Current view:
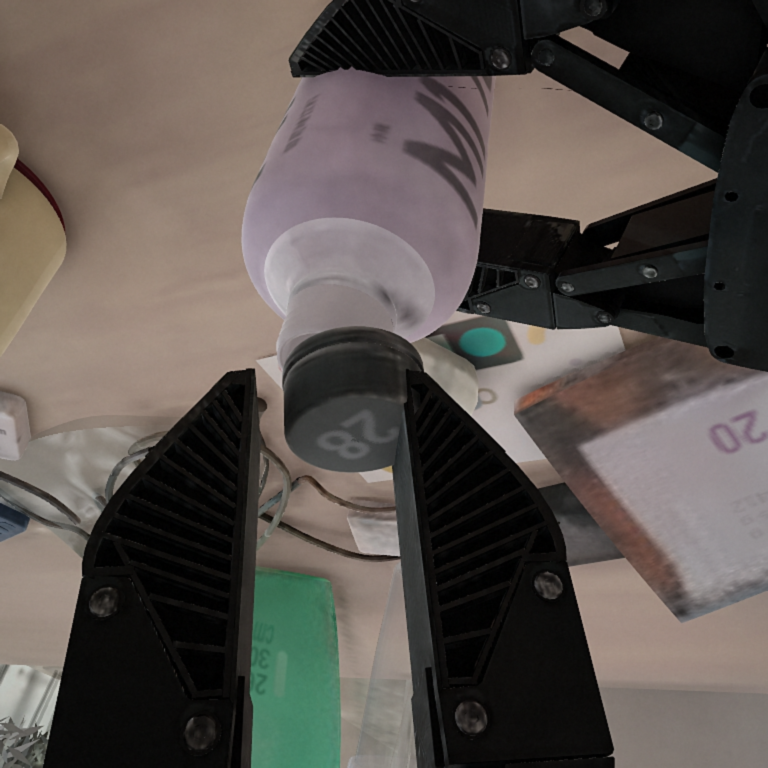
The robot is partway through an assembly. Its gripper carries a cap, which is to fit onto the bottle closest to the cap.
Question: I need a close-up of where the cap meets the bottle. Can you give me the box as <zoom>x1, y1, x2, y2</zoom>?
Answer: <zoom>190, 240, 450, 500</zoom>
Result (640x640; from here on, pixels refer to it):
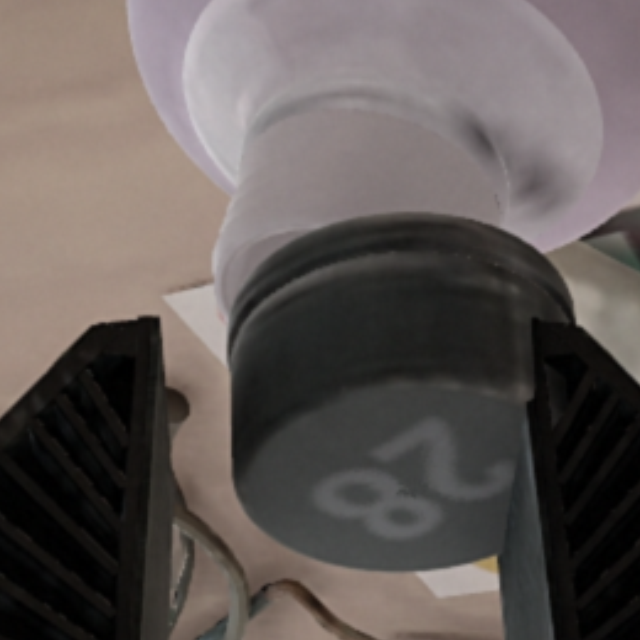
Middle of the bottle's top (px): (341, 310)
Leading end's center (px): (402, 326)
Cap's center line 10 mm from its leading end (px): (407, 417)
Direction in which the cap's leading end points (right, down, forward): [-0.08, -0.79, 0.61]
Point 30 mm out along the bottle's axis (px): (267, 589)
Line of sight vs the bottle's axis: 51.1 degrees
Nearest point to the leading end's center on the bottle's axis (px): (332, 342)
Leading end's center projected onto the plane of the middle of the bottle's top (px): (409, 293)
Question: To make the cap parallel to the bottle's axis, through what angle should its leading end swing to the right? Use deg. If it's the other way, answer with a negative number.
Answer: +12.7
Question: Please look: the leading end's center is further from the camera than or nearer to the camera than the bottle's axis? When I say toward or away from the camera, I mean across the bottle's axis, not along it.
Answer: Nearer
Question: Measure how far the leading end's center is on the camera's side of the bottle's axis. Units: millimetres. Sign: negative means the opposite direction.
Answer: +4.7
